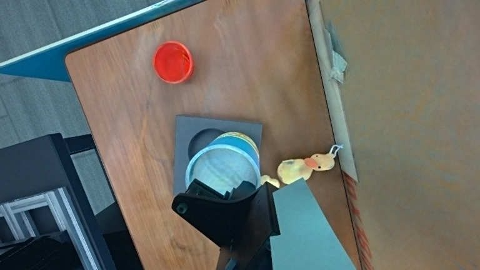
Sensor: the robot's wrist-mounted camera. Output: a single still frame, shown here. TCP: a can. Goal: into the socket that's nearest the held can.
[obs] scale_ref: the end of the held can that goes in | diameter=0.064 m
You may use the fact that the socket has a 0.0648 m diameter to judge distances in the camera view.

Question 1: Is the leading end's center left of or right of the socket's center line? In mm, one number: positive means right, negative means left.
+27.2
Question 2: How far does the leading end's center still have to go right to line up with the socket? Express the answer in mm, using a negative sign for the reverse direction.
-27.2
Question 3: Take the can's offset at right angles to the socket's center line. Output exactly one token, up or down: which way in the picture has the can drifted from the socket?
down
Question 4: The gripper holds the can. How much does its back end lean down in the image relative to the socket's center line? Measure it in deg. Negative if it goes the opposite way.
0
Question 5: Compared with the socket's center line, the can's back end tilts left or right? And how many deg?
0 degrees
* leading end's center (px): x=233, y=157
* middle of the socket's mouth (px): x=212, y=153
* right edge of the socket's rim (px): x=237, y=154
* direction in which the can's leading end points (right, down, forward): [0.09, -0.16, 0.98]
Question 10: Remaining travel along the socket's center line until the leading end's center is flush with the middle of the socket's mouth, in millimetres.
Can't tell exactly from this far: probably 0 to 9 mm. A closer look would settle it.
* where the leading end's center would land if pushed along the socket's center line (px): x=233, y=156
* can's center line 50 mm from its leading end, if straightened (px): x=227, y=170
